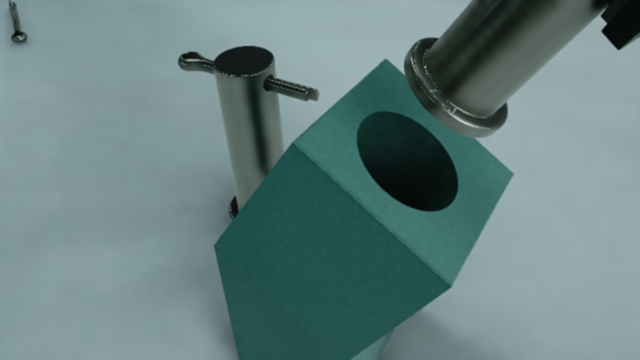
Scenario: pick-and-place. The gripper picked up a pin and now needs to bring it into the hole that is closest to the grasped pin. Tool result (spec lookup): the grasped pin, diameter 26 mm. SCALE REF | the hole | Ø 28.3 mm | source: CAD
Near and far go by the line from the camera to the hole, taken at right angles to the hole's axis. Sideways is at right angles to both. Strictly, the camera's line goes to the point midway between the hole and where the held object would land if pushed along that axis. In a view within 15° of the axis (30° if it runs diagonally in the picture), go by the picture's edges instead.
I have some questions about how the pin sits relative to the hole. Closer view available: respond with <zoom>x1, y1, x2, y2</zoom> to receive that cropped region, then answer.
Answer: <zoom>240, 0, 570, 330</zoom>
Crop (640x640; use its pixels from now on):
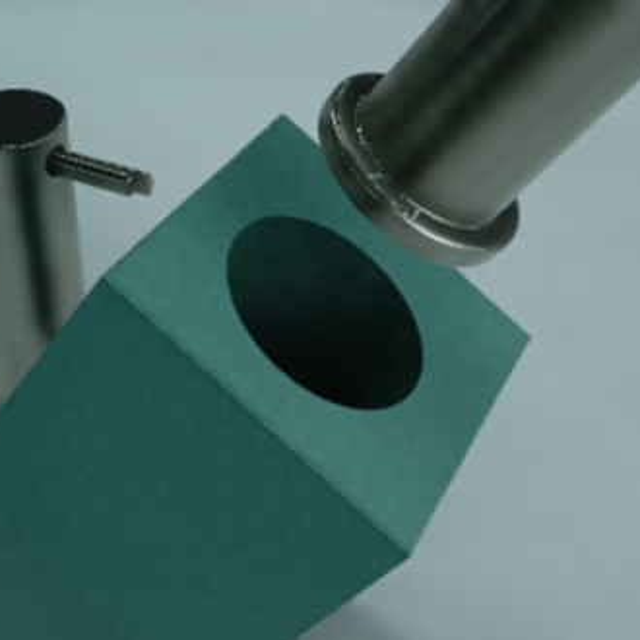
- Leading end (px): (410, 177)
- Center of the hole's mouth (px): (327, 309)
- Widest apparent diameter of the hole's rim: 235 px
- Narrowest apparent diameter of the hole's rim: 143 px
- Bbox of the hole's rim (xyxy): [226, 216, 422, 409]
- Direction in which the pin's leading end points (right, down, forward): [-0.48, 0.55, 0.68]

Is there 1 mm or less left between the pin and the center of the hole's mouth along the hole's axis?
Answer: No
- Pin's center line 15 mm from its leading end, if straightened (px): (497, 86)

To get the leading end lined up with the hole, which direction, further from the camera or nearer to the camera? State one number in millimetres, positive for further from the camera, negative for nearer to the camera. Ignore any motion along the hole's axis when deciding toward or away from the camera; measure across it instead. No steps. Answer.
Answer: -4.3

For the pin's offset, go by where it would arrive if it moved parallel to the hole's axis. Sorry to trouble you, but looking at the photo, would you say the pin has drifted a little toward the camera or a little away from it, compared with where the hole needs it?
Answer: away

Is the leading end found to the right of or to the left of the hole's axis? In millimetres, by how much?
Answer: 3.8 mm left

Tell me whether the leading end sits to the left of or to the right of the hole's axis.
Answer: Left

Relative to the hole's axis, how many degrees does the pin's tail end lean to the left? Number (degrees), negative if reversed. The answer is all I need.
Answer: -0.2
